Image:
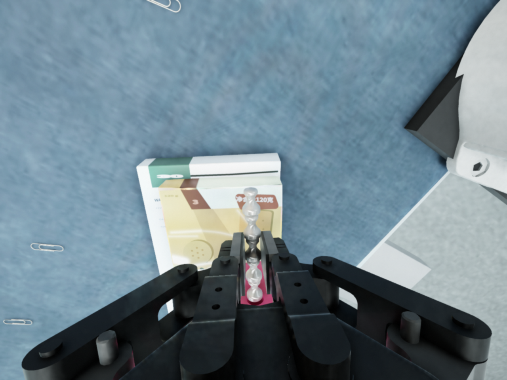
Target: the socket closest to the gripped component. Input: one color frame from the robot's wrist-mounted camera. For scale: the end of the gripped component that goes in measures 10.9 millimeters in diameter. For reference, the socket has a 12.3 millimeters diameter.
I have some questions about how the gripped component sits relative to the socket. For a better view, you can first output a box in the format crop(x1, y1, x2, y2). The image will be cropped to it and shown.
crop(210, 250, 310, 350)
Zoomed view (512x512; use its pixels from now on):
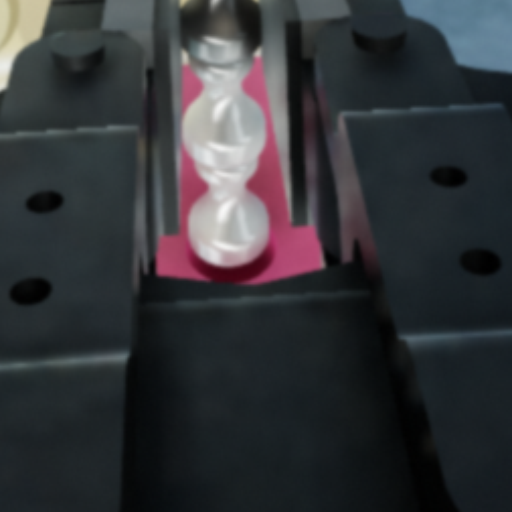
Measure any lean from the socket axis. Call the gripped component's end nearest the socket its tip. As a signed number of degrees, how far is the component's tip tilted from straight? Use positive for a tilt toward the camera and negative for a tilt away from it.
+3.8°
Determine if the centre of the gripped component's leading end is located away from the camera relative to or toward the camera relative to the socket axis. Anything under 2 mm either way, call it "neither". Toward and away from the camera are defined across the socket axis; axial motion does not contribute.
neither
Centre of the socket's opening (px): (231, 245)
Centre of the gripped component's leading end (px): (229, 239)
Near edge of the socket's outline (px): (232, 283)
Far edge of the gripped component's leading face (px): (228, 210)
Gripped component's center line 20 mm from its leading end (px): (224, 117)
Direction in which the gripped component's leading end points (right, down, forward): [0.03, 0.94, 0.34]
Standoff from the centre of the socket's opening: 0.8 mm
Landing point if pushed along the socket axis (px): (229, 244)
